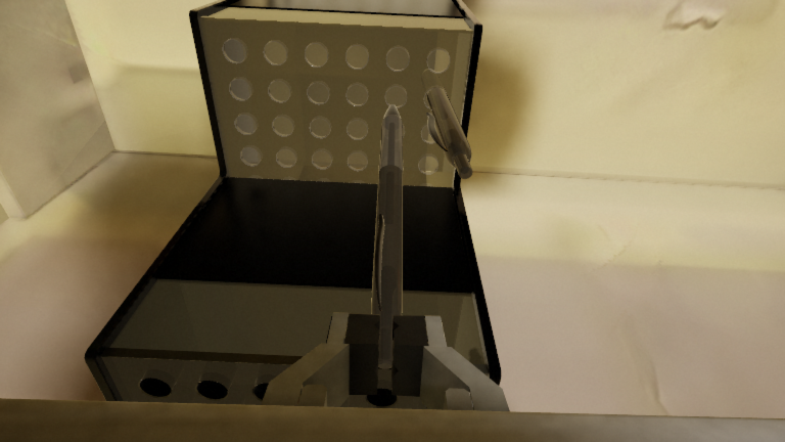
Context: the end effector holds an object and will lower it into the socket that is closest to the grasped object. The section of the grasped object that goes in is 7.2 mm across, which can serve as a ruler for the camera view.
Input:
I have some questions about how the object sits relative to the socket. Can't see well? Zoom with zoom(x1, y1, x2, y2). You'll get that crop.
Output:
zoom(360, 50, 470, 160)
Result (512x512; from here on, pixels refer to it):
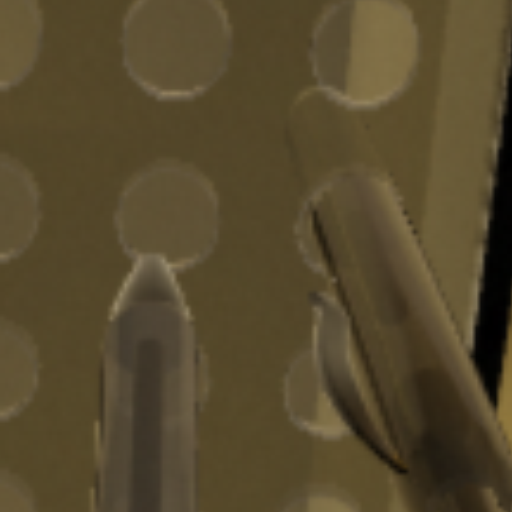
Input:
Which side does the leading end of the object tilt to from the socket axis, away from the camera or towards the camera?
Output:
Towards
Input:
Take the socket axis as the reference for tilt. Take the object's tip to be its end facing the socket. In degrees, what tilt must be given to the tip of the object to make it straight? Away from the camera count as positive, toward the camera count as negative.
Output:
+12°
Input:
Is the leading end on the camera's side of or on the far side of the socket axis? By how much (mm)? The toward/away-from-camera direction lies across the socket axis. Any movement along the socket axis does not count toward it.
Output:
Far side, 4 mm
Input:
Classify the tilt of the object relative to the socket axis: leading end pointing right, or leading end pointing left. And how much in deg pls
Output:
Left, 1°
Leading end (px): (152, 263)
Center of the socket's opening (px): (168, 221)
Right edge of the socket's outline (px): (216, 224)
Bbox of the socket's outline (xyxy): [119, 173, 216, 268]
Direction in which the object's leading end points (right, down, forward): [0.02, -0.72, 0.69]
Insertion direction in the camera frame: [0.03, -0.57, 0.82]
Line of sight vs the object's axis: 31°
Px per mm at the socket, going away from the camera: 8.8
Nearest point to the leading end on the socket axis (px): (167, 229)
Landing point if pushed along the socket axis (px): (153, 255)
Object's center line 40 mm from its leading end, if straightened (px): (141, 408)
